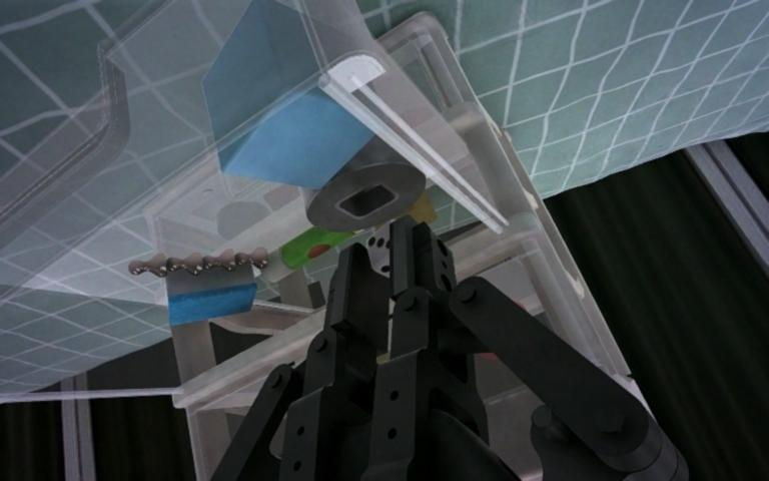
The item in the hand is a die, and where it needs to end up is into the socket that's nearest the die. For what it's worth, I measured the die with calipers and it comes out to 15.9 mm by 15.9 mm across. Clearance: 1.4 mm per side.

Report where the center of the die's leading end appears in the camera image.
(391, 235)

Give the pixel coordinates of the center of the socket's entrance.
(367, 201)

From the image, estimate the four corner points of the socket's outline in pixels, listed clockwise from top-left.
(336, 205), (376, 181), (397, 197), (359, 218)

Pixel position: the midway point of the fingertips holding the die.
(389, 260)

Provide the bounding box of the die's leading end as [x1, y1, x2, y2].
[363, 215, 418, 255]

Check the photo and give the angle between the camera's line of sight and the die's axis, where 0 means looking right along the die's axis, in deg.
47°

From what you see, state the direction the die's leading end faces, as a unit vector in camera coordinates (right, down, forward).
[-0.20, -0.71, 0.68]

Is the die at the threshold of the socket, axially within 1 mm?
no

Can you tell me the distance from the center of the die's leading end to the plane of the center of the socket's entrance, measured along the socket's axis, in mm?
18 mm

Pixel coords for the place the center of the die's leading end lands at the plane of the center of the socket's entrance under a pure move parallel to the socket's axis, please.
(377, 197)

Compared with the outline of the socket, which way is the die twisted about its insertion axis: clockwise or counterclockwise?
It's twisted counterclockwise.

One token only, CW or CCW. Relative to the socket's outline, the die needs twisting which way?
CW

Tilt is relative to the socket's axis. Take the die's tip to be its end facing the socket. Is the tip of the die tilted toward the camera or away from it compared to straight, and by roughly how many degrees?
Away from the camera, 20°

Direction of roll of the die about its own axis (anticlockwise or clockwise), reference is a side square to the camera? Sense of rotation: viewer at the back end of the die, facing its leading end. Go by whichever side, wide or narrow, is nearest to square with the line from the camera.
anticlockwise

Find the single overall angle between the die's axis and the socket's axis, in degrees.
20°
